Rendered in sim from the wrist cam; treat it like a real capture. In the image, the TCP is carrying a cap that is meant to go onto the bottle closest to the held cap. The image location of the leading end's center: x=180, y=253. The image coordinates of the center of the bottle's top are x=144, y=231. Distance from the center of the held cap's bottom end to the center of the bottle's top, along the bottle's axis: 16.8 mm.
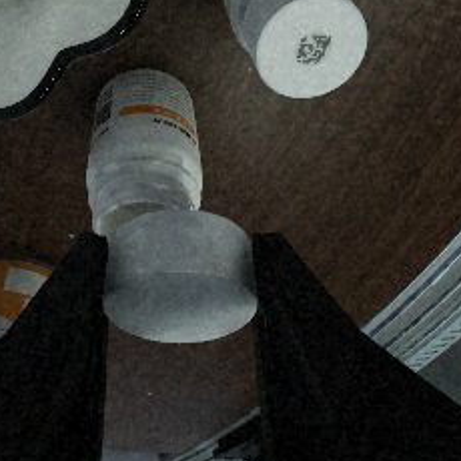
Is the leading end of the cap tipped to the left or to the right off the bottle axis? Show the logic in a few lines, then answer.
Leading end at x=180, y=253
10 mm back along its center line: x=180, y=292
If it were straight, that would be at x=183, y=292
The difference has a component of 2.9 px to the left
At about 5.19 px/mm, that's 2.9 / 5.19 = 0.6 mm
Its tail end leans asin(0.6 / 10) = 3° that way, so its leading end points to the right
Answer: right

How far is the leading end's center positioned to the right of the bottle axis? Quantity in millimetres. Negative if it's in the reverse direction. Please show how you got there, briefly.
Leading end at x=180, y=253, bottle at x=144, y=231
Gap along the axis ≈ 16.8 mm
Pushed straight on, it lands at x=176, y=197
Its miss has a component of 32.8 px to the right
Scale that way ≈ 4.15 px/mm
Offset = 32.8 / 4.15 = 7.9 mm
Answer: 7.9

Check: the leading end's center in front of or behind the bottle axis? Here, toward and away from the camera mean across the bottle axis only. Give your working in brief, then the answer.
Leading end at x=180, y=253, bottle at x=144, y=231
Gap along the axis ≈ 16.8 mm
Pushed straight on, it lands at x=176, y=197
Its miss has a component of 33.9 px toward the viewer
Scale that way ≈ 2.64 px/mm
Offset = 33.9 / 2.64 = 12.8 mm
Answer: in front
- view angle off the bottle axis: 51 degrees
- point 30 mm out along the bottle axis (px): x=145, y=335
